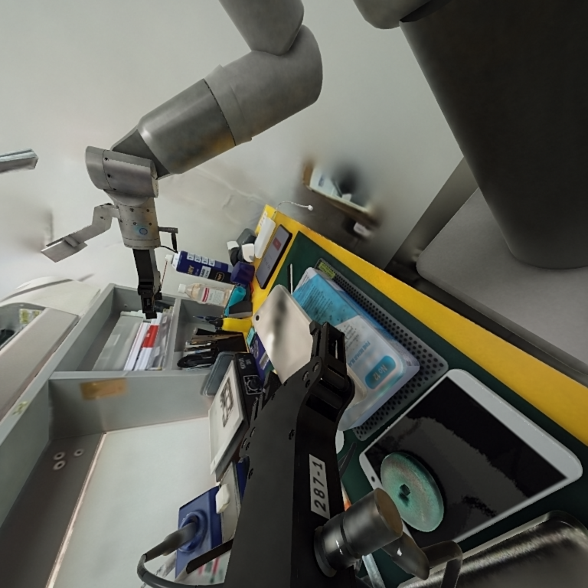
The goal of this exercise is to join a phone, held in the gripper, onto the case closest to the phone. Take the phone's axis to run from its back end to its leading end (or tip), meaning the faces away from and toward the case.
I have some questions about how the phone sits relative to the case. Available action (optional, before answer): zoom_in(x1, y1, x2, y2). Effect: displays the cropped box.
zoom_in(120, 228, 480, 588)
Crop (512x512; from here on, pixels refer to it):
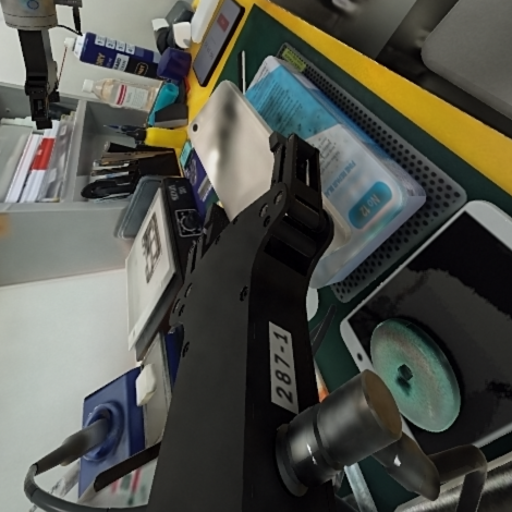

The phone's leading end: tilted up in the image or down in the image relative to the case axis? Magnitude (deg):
down, 1 degree

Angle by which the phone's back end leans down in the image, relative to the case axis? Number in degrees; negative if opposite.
-1

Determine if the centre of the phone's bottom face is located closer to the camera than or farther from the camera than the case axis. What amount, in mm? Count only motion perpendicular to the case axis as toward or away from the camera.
closer, 10.0 mm

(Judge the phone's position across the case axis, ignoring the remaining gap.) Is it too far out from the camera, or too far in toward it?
Too far in toward the camera, 10.0 mm.

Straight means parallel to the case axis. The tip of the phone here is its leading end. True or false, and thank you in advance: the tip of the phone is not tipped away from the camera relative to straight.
False

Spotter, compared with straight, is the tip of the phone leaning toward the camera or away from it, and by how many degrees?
Away from the camera, 14°
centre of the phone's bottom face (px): [251, 168]
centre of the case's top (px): [284, 148]
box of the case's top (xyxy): [226, 51, 412, 296]
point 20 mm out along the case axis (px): [267, 145]
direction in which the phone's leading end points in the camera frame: [0.64, 0.25, 0.72]
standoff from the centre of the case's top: 42.2 mm
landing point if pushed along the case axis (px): [291, 170]
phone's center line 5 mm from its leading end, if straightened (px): [245, 167]
